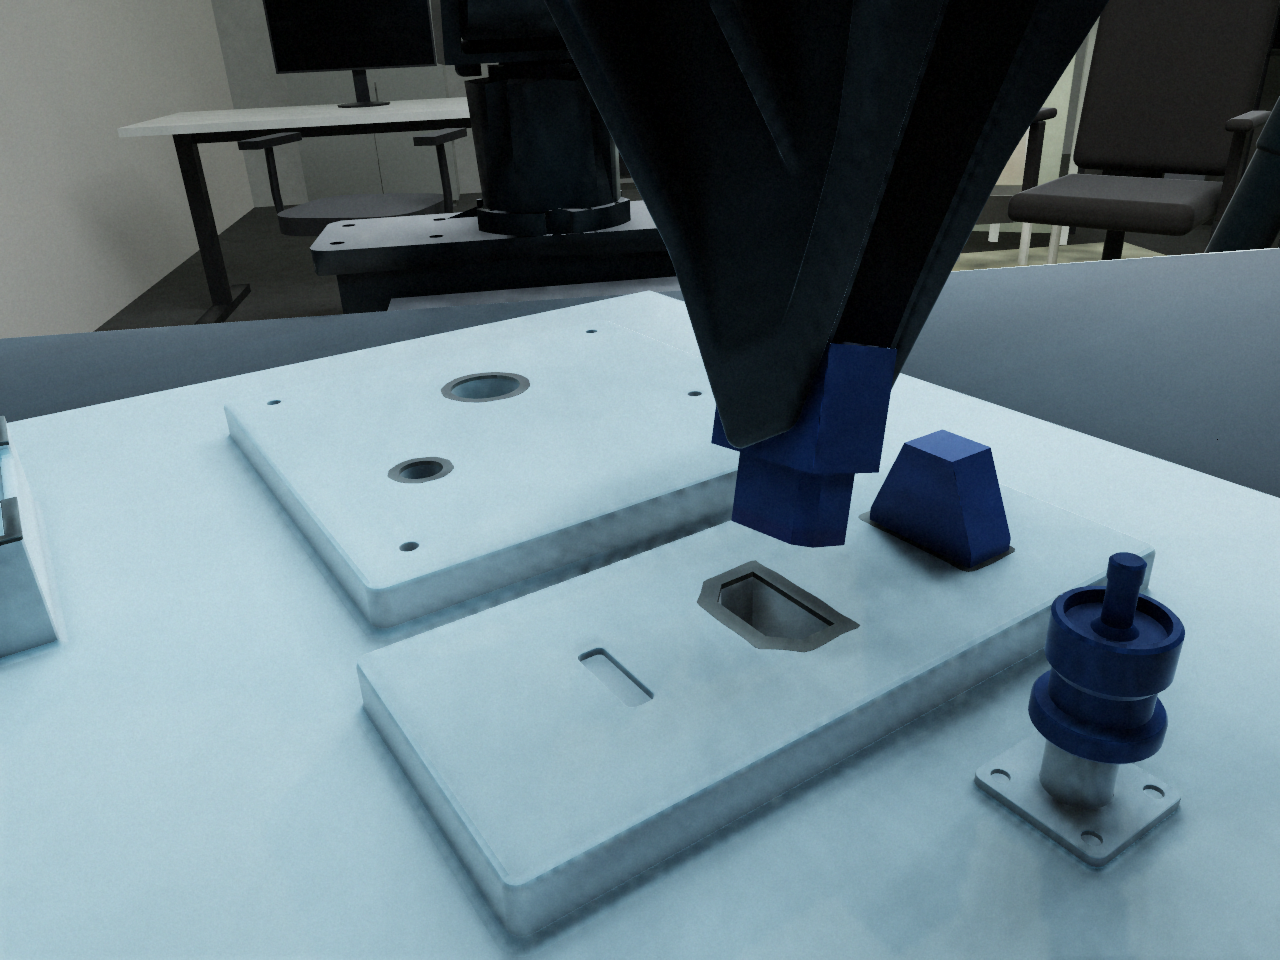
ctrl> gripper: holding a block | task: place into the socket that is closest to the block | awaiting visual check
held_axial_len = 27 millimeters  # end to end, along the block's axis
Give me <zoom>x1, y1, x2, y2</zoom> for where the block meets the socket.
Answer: <zoom>560, 360, 910, 710</zoom>
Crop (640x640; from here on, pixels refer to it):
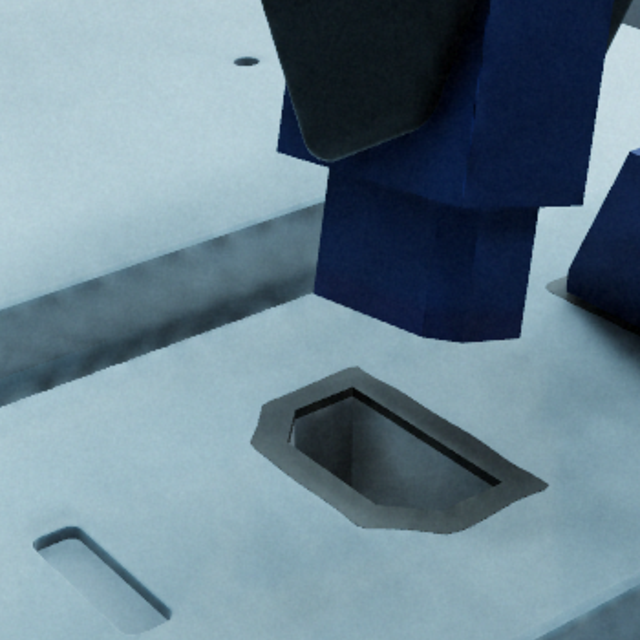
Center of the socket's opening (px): (378,452)
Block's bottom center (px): (405,312)
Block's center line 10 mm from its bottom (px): (422,184)
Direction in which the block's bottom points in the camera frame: [-0.11, 0.98, 0.19]

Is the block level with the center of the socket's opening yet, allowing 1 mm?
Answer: No
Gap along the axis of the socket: 14.6 mm
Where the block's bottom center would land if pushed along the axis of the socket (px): (401,474)
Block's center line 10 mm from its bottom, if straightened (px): (408,193)
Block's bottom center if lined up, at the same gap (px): (380,293)

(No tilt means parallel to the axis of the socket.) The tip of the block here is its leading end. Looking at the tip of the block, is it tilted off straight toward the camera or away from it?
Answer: Toward

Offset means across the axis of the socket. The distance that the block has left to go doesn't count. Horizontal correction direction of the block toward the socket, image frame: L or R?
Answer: L

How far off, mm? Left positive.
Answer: -1.9 mm

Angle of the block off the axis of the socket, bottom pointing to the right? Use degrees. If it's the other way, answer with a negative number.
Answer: -6.3

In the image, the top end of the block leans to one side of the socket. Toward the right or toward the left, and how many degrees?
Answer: Toward the right, 6.3°

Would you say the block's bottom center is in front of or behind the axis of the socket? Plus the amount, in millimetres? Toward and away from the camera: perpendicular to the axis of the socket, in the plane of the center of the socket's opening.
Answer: In front, 3.1 mm

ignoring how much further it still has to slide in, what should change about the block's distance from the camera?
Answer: make it farther
